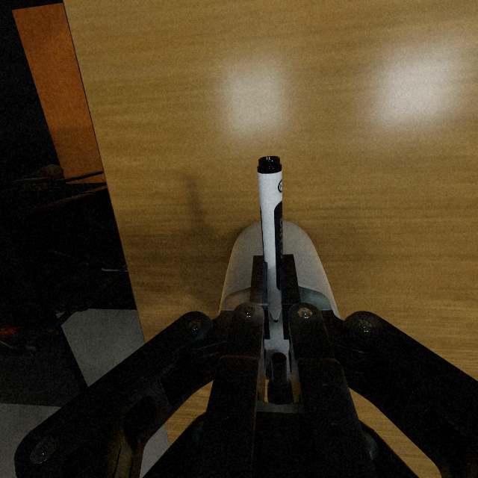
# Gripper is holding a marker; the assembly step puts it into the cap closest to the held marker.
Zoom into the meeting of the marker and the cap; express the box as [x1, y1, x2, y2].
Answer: [200, 260, 330, 390]
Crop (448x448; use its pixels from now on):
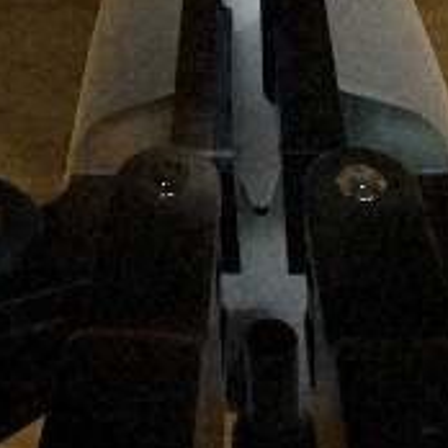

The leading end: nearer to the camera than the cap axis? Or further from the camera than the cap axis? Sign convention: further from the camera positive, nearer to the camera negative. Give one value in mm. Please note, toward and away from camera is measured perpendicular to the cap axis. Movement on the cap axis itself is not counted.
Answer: 0

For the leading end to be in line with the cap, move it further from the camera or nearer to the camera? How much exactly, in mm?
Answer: 0 mm
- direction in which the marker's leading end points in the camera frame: [0.10, 0.88, 0.47]
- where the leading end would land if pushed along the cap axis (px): (268, 337)
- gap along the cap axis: 27 mm

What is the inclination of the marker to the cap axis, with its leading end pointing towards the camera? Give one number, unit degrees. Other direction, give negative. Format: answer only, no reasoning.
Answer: -7
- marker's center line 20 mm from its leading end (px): (257, 127)
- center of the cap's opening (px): (270, 337)
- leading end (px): (261, 216)

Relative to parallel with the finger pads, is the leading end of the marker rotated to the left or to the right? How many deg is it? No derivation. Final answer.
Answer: 0°
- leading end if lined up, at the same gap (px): (263, 217)
